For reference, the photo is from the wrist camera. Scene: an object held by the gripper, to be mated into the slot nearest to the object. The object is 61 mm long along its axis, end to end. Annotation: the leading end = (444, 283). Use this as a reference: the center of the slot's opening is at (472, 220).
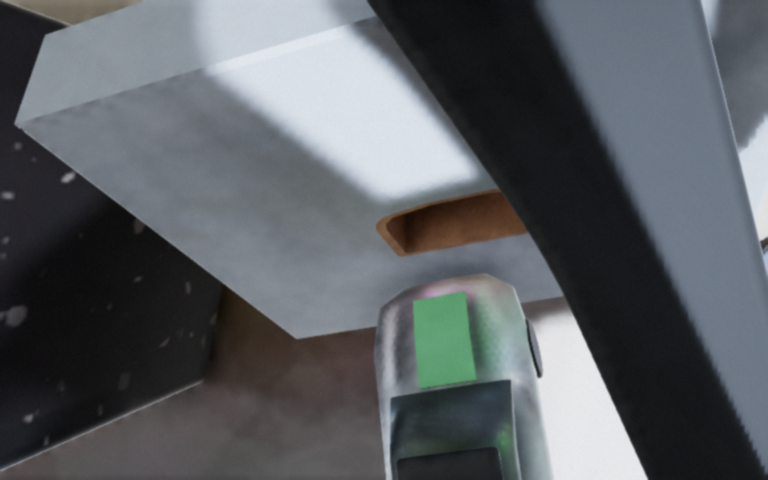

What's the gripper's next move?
Tilt the object's back end 3° toward the viewer, pivoting on its leading end. Shift the object 5.4 mm to the right and 11.0 mm toward the viewer. Then push it straight in.
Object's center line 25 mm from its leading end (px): (465, 443)
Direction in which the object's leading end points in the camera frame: [-0.08, -0.89, 0.45]
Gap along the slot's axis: 4.8 mm
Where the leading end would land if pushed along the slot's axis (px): (441, 258)
